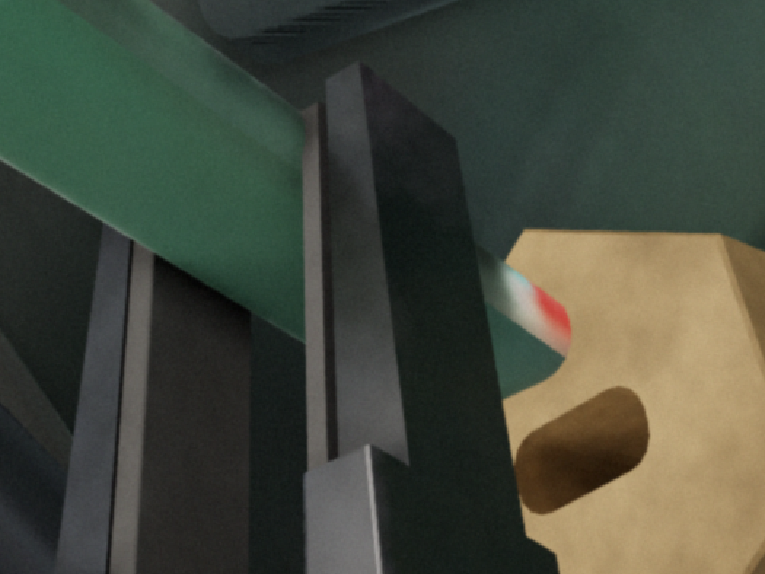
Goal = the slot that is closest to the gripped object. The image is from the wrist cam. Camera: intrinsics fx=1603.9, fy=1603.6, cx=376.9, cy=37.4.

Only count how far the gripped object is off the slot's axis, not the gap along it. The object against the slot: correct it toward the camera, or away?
away
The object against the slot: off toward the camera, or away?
toward the camera
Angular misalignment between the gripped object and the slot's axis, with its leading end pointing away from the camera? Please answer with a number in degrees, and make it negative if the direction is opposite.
3
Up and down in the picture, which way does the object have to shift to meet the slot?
Down
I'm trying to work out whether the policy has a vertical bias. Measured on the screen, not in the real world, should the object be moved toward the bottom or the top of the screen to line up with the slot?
Bottom
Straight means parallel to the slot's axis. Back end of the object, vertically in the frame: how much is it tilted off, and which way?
12°, up
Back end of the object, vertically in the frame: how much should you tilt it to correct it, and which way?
12°, down
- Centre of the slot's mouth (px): (579, 450)
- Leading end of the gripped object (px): (500, 365)
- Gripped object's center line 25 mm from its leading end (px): (362, 273)
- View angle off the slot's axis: 41°
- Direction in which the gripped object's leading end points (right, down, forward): [0.62, 0.51, 0.60]
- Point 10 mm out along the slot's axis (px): (525, 437)
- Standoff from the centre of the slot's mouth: 21.3 mm
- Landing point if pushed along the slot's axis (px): (619, 399)
